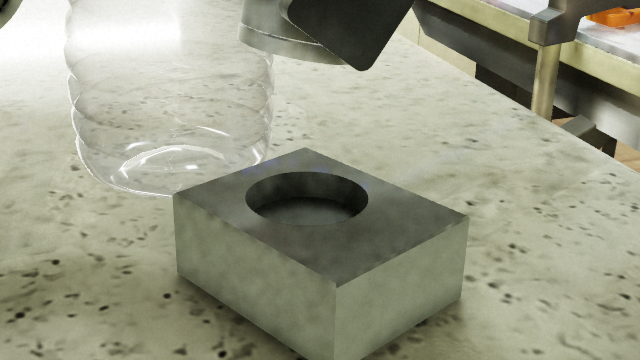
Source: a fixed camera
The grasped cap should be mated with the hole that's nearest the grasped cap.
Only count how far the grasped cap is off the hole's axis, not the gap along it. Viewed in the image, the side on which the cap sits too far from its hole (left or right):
Left
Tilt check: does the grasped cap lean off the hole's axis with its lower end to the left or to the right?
Left
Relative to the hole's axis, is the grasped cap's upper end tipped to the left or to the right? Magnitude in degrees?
Right, 10 degrees
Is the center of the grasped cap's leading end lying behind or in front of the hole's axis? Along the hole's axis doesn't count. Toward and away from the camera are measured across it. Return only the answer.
In front
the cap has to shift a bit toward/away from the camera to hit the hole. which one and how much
away, 1.2 mm
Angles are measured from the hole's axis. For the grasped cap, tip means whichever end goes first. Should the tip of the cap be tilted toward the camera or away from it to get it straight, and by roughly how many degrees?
Away from the camera, 6°
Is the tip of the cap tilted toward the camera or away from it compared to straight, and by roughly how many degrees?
Toward the camera, 6°
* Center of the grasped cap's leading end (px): [301, 50]
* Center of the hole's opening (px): [306, 196]
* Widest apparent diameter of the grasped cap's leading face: 131 px
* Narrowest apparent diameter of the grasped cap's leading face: 23 px
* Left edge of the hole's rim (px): [245, 195]
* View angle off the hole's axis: 64 degrees
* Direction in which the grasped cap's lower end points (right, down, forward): [-0.20, 0.92, 0.33]
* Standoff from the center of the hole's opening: 35.8 mm
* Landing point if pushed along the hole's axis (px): [299, 198]
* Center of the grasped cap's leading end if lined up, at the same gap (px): [309, 49]
